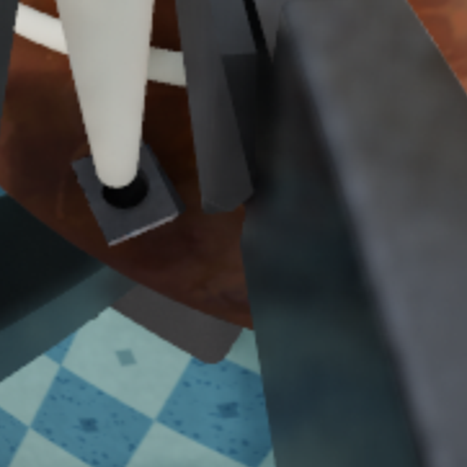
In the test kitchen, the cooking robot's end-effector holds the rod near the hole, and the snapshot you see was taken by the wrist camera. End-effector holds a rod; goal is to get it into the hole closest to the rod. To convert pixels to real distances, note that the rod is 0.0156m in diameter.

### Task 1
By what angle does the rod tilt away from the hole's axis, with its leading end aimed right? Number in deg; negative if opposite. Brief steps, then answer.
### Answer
Leading end at (116, 168)
50 mm back along its center line: (115, 144)
If it were straight, that would be at (113, 146)
The difference has a component of 1.9 px right
At about 3.14 px/mm, that's 1.9 / 3.14 = 0.6 mm
Its back end leans asin(0.6 / 50) = 1° that way, so its leading end points left
Answer: -1
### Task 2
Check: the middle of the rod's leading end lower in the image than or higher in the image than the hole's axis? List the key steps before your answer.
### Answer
Leading end at (116, 168), hole at (124, 185)
Gap along the axis ≈ 5.4 mm
Pushed straight in, it lands at (117, 170)
Its miss has a component of 15.3 px up in the image
Scale that way ≈ 2.41 px/mm
Offset = 15.3 / 2.41 = 6.3 mm
Answer: Higher
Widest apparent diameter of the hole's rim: 50 px
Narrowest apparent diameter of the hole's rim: 46 px
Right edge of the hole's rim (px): (149, 185)
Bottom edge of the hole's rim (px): (124, 208)
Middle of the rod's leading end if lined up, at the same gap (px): (123, 183)
